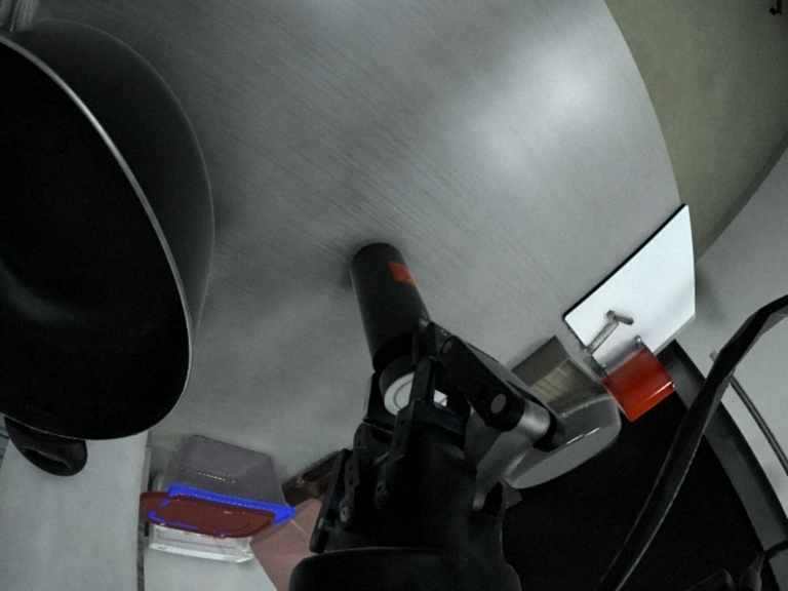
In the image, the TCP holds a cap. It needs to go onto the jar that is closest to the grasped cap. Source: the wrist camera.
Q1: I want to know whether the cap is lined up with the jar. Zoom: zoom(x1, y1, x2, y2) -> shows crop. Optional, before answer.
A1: zoom(350, 330, 500, 480)
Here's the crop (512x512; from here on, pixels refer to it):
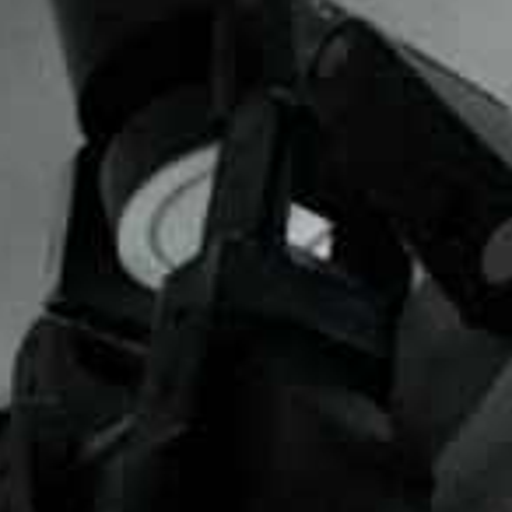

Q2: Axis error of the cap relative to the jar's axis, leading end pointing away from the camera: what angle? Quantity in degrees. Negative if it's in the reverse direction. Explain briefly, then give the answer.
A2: If it were straight, the cap would be seen about 57° from end-on
It's seen about 52° from end-on
Its tail end leans 57 - 52 = 5° closer to the camera, so its leading end points farther from the camera
Answer: +5

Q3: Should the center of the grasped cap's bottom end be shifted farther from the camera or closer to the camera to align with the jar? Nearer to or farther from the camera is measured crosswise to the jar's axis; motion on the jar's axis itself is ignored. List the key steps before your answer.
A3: Leading end at [226, 158], jar at [200, 93]
Gap along the axis ≈ 9.7 mm
Pushed straight on, it lands at [210, 112]
Its miss has a component of 21.2 px farther from the camera
Scale that way ≈ 3.62 px/mm
Offset = 21.2 / 3.62 = 5.9 mm
Answer: Closer

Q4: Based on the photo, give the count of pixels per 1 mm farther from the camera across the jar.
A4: 3.7

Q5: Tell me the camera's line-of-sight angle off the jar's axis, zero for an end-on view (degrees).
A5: 53

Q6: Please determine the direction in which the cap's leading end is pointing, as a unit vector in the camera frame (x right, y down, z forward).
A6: [-0.21, -0.59, 0.78]

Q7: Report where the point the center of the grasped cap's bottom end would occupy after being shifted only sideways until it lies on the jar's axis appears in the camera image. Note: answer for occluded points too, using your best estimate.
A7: [216, 140]
